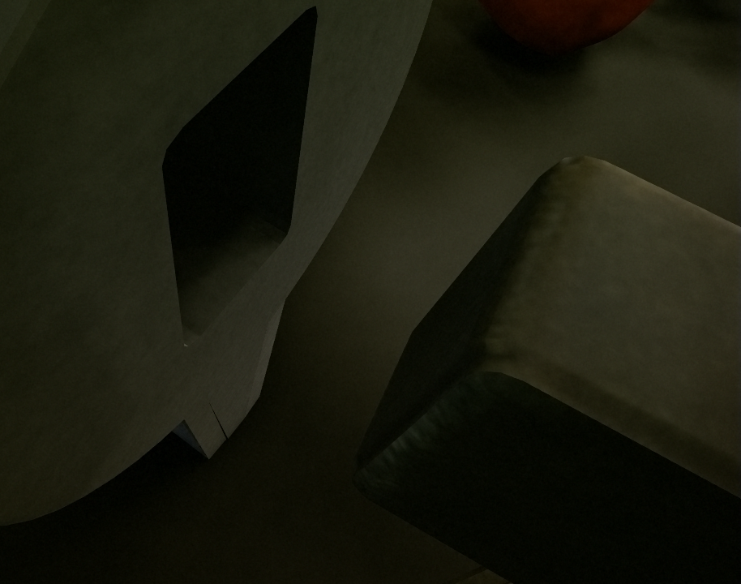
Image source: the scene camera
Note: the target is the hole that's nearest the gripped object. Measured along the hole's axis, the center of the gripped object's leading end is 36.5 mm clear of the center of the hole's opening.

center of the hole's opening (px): (242, 203)
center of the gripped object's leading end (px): (427, 340)
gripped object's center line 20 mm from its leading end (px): (570, 414)
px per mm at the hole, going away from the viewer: 2.2
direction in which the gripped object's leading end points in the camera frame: [-0.87, -0.46, 0.16]
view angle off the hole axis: 69.3°
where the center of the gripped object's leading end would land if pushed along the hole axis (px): (211, 204)

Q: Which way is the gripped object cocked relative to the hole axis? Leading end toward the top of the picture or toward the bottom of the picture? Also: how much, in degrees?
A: 4.9° down

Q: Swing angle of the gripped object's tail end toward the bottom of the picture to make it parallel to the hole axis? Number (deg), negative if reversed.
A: 4.9

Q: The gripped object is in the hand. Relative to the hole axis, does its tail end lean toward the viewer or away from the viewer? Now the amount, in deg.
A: 9.5° away

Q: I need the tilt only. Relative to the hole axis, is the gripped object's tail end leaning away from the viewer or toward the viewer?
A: away

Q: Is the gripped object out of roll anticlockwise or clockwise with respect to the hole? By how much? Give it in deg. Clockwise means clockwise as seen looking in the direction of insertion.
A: 1.2° clockwise

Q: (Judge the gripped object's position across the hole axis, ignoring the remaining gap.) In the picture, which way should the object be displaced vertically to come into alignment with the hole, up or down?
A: Up

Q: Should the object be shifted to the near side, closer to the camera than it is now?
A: No

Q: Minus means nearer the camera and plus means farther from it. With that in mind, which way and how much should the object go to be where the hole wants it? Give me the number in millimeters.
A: +11 mm

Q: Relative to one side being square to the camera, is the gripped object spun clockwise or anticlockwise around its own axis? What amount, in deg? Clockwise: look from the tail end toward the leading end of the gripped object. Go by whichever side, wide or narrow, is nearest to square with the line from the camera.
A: 30.9° clockwise
